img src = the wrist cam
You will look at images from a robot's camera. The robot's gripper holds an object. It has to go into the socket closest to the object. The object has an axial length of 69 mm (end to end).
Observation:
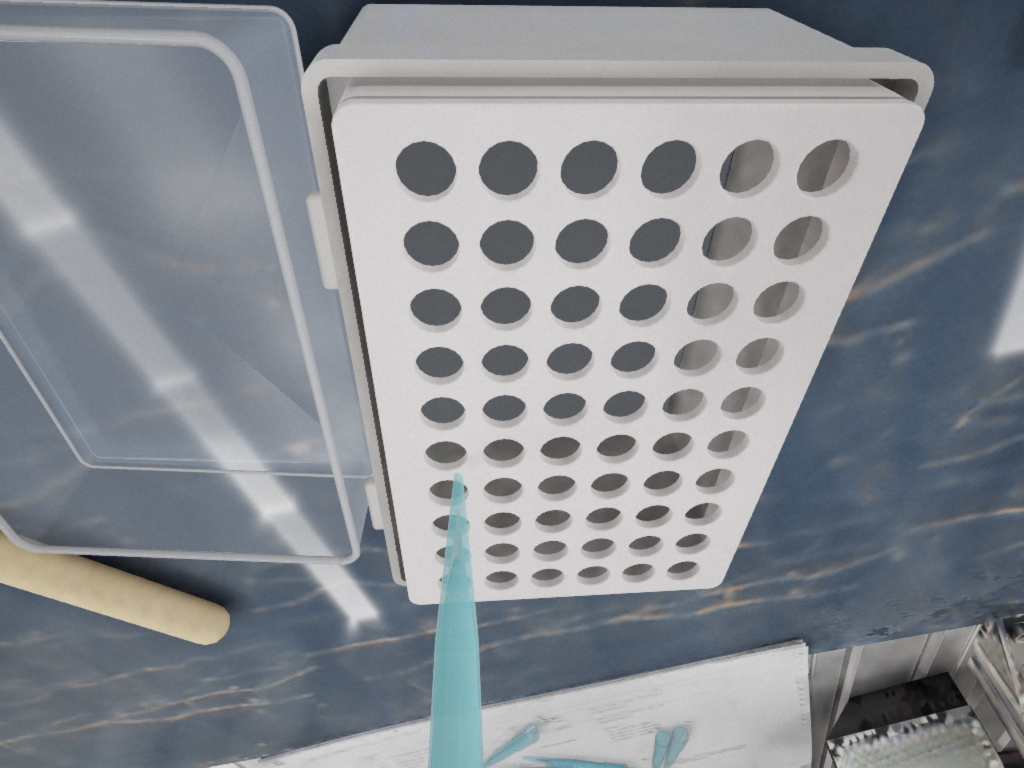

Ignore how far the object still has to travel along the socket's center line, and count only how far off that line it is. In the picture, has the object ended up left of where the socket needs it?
No
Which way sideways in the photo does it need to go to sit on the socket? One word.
left
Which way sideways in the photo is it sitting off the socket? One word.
right
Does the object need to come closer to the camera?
Yes.
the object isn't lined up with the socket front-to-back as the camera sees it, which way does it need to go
forward, toward the camera
